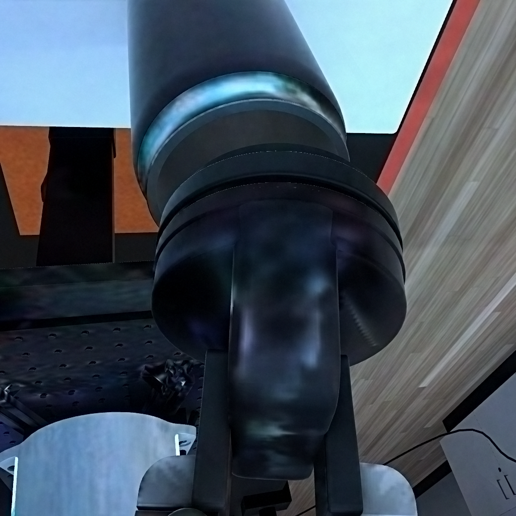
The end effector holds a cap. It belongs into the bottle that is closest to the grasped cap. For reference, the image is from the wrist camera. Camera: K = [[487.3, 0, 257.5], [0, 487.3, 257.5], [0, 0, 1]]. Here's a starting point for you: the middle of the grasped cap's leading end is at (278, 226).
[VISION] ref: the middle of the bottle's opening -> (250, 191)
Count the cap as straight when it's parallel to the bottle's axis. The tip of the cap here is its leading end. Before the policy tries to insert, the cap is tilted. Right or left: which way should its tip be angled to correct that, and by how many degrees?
Left, 13 degrees

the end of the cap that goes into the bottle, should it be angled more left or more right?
left

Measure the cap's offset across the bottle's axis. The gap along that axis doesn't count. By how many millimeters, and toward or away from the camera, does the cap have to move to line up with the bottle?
4 mm away from the camera.

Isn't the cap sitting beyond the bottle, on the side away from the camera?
No

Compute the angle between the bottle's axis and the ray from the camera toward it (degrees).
43

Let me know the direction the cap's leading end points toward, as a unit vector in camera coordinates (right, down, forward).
[0.04, -0.77, 0.63]

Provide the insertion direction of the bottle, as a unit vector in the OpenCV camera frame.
[-0.19, -0.75, 0.63]

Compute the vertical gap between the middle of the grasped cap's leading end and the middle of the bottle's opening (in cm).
2.5

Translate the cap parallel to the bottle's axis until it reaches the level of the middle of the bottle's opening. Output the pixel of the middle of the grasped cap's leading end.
(264, 179)
